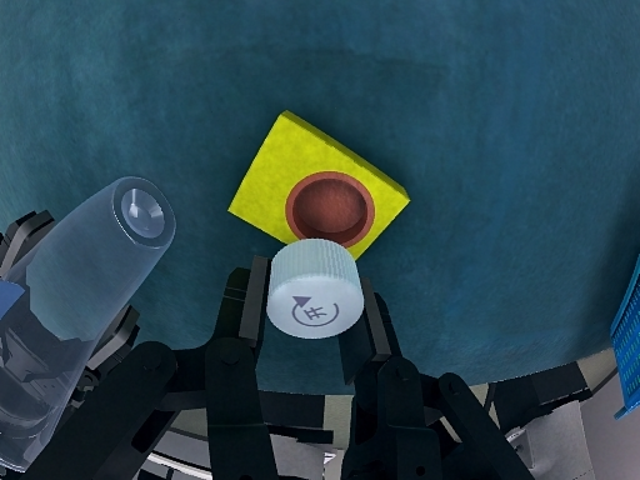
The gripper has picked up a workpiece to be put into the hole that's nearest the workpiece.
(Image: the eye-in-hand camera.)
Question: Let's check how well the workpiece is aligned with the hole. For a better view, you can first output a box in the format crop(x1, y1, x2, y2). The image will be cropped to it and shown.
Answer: crop(240, 180, 440, 380)
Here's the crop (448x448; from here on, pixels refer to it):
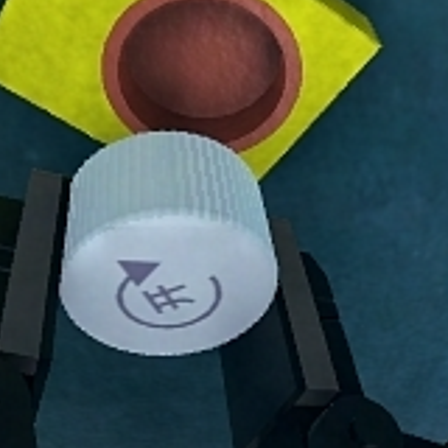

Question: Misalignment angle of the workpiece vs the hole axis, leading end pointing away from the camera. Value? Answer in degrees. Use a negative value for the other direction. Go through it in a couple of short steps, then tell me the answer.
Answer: Leading end at (163, 209)
10 mm back along its center line: (166, 254)
If it were straight, that would be at (157, 252)
The difference has a component of 0.7 px away from the camera
At about 4.7 px/mm, that's 0.7 / 4.7 = 0.1 mm
Its rear end leans asin(0.1 / 10) = 1° that way, so its leading end points towards the camera
Answer: -1

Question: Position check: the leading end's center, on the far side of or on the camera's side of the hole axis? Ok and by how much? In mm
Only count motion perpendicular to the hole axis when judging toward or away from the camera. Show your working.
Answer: Leading end at (163, 209), hole at (201, 76)
Gap along the axis ≈ 29.3 mm
Pushed straight in, it lands at (176, 114)
Its miss has a component of 41.2 px away from the camera
Scale that way ≈ 4.39 px/mm
Offset = 41.2 / 4.39 = 9.4 mm
Answer: 9.4 mm to the far side
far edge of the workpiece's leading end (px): (157, 275)
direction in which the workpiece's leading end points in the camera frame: [-0.06, -0.57, 0.82]
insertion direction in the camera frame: [0.07, -0.55, 0.83]
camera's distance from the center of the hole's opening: 12.0 cm
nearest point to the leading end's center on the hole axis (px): (194, 166)
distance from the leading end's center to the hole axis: 10.2 mm
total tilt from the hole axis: 8°
